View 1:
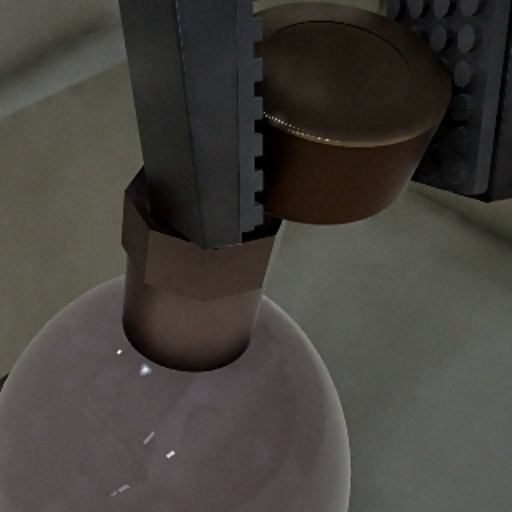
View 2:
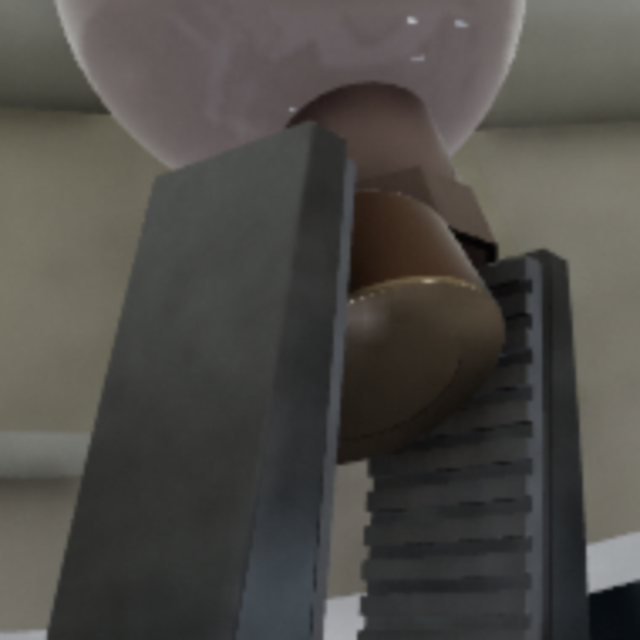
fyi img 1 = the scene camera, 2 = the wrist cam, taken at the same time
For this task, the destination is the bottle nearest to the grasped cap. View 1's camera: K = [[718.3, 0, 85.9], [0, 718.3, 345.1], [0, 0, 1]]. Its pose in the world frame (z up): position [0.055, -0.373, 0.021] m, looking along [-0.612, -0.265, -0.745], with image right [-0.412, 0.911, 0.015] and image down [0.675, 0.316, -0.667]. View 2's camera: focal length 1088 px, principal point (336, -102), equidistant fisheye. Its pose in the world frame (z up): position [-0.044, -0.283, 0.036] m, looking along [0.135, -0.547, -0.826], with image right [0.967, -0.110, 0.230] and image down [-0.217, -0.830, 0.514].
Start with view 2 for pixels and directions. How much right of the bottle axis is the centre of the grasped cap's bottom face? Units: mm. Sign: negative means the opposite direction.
-8.6
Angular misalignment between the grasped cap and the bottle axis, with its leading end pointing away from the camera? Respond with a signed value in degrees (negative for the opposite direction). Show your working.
Leading end at (329, 287)
10 mm back along its center line: (361, 352)
If it were straight, that would be at (350, 359)
The difference has a component of 2.7 px closer to the camera
At about 5.09 px/mm, that's 2.7 / 5.09 = 0.5 mm
Its rear end leans asin(0.5 / 10) = 3° that way, so its leading end points farther from the camera
Final answer: 3
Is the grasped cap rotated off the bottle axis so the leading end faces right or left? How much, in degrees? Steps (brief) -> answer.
Leading end at (329, 287)
10 mm back along its center line: (361, 352)
If it were straight, that would be at (350, 359)
The difference has a component of 12.7 px right
At about 9.64 px/mm, that's 12.7 / 9.64 = 1.3 mm
Its rear end leans asin(1.3 / 10) = 7° that way, so its leading end points left
Final answer: 7 degrees left
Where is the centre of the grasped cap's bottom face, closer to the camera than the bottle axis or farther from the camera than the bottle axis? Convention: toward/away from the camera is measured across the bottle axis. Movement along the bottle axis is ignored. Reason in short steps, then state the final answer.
View 2: leading end at (329, 287), bottle at (409, 291)
View 1: leading end at (304, 152), bottle at (209, 194)
Let g be the gap along the axis, d the offset away from view 2's camera, and s the offset to the right in view 2
s ≈ -8.6 mm
In view 2 it looks -3.4 mm out along the axis: 0.82 g + 0.57 d + 0.02 s = -3.4
In view 1 it looks 12.3 mm across the axis (right is positive): -0.99 d - 0.11 s = 12.3
Solving: g = 4.0 mm, d = -11.5 mm
Final answer: closer
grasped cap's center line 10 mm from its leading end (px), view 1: (325, 93)
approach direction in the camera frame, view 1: [-0.01, 0.67, 0.75]
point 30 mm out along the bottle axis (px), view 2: (487, 504)
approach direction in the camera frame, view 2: [-0.23, -0.51, 0.83]
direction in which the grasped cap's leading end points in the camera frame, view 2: [-0.34, -0.43, 0.84]
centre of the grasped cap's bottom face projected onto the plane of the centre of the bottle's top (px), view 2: (320, 259)
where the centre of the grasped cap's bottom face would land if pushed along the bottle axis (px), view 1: (297, 177)
